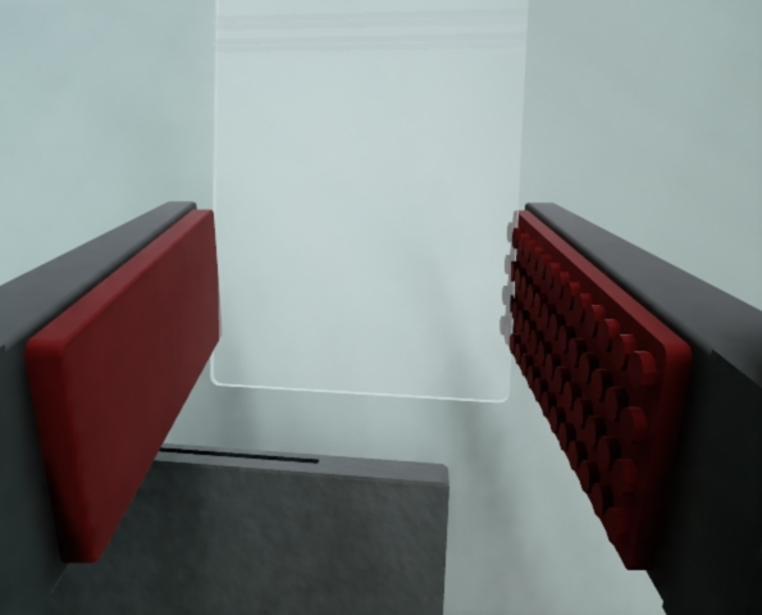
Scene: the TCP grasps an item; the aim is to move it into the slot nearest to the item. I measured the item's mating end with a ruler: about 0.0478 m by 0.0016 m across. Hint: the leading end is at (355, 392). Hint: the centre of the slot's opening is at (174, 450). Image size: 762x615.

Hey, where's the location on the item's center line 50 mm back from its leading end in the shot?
(365, 71)
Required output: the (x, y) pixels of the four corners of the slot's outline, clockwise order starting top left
(34, 442), (42, 438), (319, 459), (317, 463)
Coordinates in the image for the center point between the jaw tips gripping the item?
(359, 274)
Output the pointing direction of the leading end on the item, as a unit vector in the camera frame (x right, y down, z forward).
[-0.03, 1.00, 0.08]
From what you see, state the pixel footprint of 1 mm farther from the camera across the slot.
1.9
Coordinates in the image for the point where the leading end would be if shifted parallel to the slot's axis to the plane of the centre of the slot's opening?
(352, 464)
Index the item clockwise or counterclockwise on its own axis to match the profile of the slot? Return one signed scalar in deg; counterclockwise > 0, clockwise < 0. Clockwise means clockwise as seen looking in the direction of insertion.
2
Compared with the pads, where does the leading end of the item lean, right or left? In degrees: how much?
left, 2°
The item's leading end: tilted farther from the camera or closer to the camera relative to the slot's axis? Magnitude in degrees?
0°
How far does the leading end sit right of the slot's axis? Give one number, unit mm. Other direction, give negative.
28.8
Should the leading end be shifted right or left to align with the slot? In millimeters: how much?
left, 28.8 mm
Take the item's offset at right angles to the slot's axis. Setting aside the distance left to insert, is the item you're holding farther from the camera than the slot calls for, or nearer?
Nearer
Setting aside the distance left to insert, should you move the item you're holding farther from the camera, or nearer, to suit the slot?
Farther
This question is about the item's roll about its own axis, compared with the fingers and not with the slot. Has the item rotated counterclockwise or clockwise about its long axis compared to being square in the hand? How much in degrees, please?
clockwise, 8°
